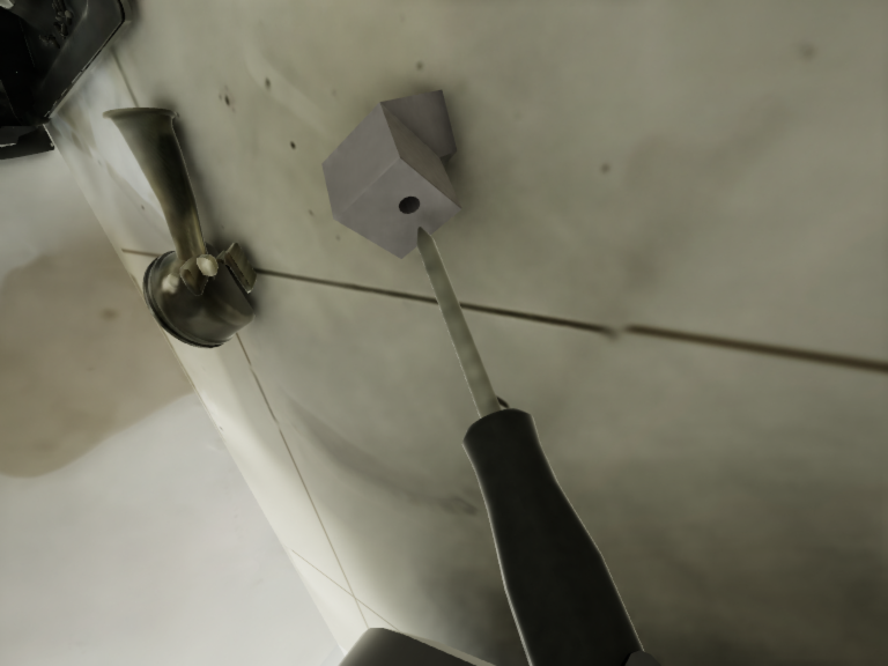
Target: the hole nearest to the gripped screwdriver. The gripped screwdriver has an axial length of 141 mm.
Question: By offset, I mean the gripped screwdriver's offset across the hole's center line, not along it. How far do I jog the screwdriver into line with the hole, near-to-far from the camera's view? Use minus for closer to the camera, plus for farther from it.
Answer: -3.2 mm
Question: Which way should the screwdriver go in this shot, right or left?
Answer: It should go left.
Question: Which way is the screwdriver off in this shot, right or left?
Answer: It's off to the right.
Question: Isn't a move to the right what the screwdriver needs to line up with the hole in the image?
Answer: No
